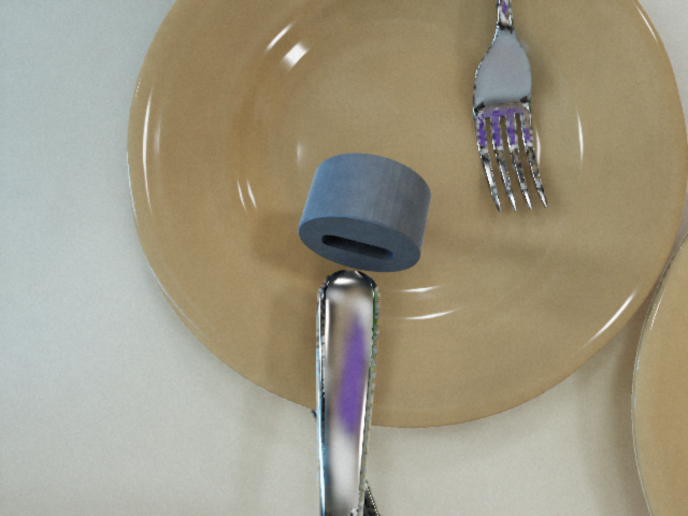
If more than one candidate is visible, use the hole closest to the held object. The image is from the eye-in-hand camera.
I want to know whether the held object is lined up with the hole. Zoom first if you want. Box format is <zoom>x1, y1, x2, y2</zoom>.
<zoom>110, 90, 460, 440</zoom>
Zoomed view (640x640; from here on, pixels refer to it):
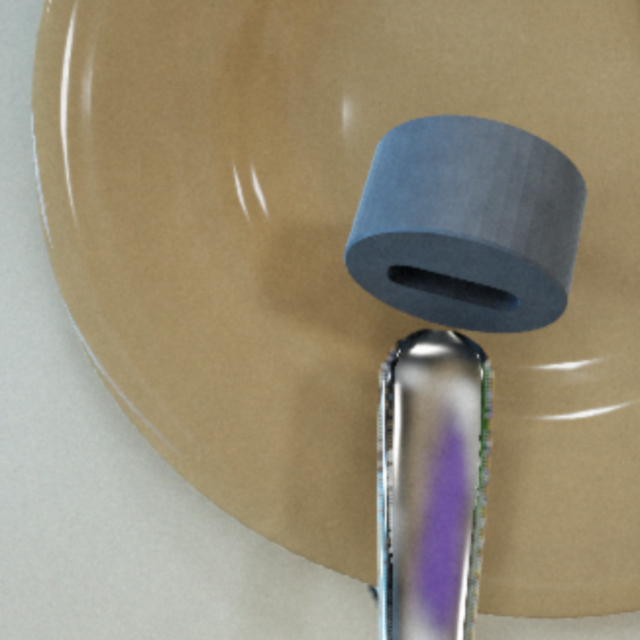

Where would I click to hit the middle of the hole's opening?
[453, 288]

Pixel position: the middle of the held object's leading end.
[439, 332]

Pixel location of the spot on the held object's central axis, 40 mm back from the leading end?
[429, 584]

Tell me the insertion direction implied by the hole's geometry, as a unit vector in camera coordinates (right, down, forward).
[0.23, -0.90, 0.36]

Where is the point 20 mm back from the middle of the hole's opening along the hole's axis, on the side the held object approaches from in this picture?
[424, 403]

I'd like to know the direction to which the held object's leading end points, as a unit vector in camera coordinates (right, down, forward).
[0.04, -0.95, 0.31]

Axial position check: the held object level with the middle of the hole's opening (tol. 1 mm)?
no

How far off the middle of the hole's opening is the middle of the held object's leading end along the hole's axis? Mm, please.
6.0 mm

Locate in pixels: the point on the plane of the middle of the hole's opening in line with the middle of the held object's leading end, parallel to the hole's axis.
[447, 300]

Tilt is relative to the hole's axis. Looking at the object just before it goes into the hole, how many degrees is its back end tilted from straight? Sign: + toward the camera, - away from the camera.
-3°

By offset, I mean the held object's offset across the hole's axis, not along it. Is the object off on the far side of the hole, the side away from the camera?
Yes

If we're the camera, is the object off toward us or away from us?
away from us
